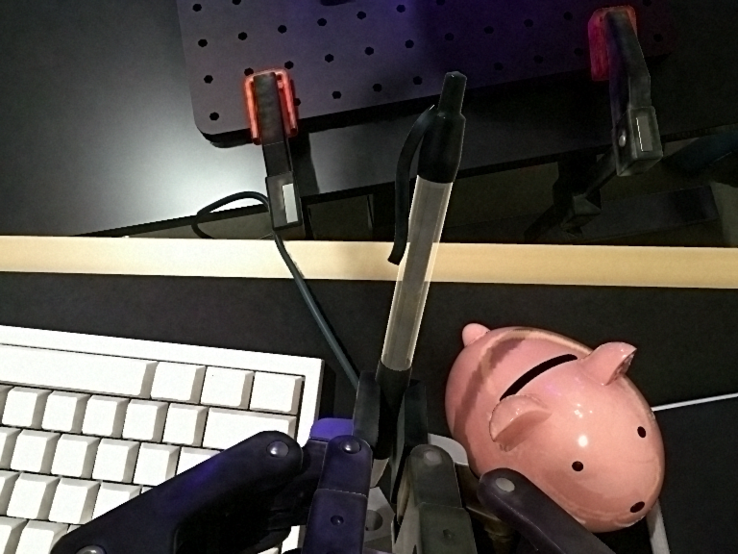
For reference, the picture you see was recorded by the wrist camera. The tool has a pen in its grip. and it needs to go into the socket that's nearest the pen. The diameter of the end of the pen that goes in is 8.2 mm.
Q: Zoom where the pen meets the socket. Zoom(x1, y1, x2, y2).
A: zoom(230, 334, 450, 554)
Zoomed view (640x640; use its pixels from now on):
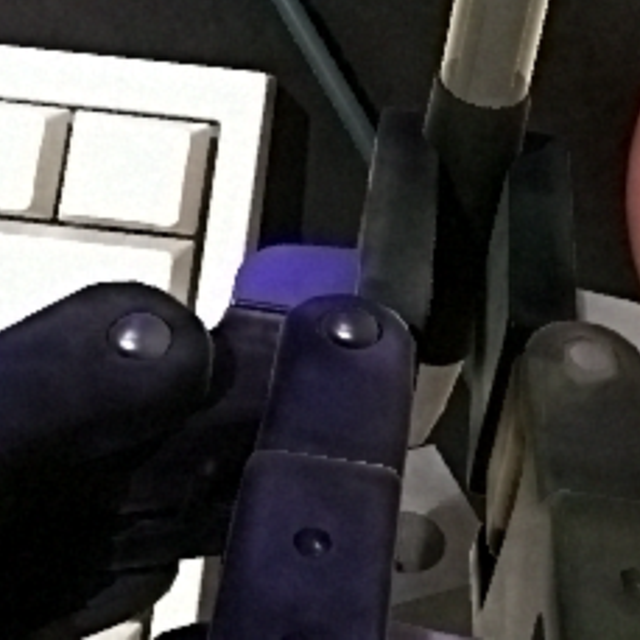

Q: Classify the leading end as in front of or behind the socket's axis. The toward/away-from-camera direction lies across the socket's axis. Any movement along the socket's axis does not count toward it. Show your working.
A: Leading end at [410, 434], socket at [405, 541]
Gap along the axis ≈ 25.5 mm
Pushed straight in, it lands at [392, 589]
Its miss has a component of 49.3 px toward the viewer
Scale that way ≈ 5.84 px/mm
Offset = 49.3 / 5.84 = 8.4 mm
So: in front

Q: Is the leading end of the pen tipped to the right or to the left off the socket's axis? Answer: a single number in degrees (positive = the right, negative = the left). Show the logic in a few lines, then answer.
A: Leading end at [410, 434]
50 mm back along its center line: [476, 115]
If it were straight, that would be at [452, 87]
The difference has a component of 27.7 px to the right
At about 8.9 px/mm, that's 27.7 / 8.9 = 3.1 mm
Its rear end leans asin(3.1 / 50) = 4° that way, so its leading end points to the left
So: -4

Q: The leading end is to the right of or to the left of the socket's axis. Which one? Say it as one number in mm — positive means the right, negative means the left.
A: -1.0

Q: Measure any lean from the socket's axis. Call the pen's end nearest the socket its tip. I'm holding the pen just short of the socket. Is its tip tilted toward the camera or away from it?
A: Away from the camera.

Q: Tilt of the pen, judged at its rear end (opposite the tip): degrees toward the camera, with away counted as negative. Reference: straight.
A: 6°

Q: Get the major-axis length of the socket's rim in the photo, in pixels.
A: 81 px

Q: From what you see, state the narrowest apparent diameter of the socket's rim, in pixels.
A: 61 px

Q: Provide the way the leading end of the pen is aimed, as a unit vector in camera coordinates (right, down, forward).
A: [-0.15, 0.88, 0.46]

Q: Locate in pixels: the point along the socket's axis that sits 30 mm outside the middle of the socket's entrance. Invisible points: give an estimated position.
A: [427, 362]

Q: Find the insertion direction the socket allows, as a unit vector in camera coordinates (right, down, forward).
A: [-0.09, 0.93, 0.37]
